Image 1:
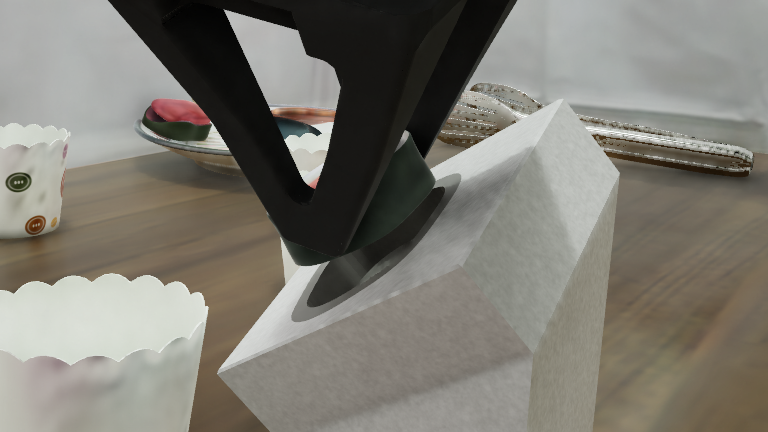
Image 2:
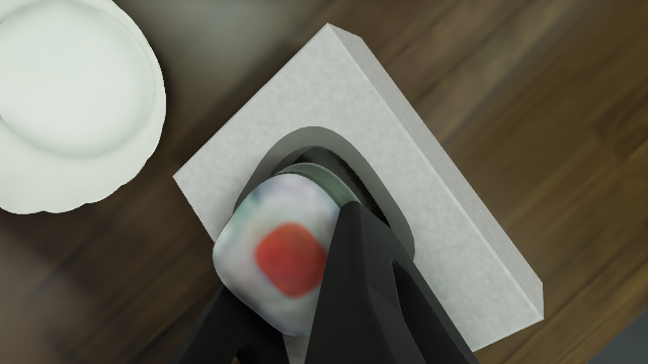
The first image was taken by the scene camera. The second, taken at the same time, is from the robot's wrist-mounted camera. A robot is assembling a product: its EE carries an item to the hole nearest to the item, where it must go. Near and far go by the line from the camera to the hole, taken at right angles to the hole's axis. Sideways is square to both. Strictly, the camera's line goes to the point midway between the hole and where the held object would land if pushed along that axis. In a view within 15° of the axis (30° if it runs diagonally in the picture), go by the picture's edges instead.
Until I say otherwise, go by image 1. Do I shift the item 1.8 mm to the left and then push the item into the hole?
No. Tilt the item's tail end 10 degrees to the left and 3 degrees further from the camera, pivoting on its leading end. Then make that move, and guide it straight in.
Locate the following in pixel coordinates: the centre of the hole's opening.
(374, 245)
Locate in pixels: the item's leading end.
(365, 222)
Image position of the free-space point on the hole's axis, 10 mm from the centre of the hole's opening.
(347, 212)
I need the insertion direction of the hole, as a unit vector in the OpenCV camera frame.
[0.62, 0.75, 0.23]
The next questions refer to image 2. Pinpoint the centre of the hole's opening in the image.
(314, 228)
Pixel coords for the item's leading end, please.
(310, 239)
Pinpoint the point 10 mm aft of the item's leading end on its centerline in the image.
(296, 254)
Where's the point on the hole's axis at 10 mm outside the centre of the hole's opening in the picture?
(295, 238)
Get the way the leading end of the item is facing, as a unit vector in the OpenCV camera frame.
[0.27, -0.21, 0.94]
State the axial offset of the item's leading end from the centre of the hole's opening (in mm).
5.7 mm
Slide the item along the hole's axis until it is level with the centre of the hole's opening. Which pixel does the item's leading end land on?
(320, 233)
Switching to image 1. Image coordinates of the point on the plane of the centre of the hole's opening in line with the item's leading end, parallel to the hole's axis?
(380, 240)
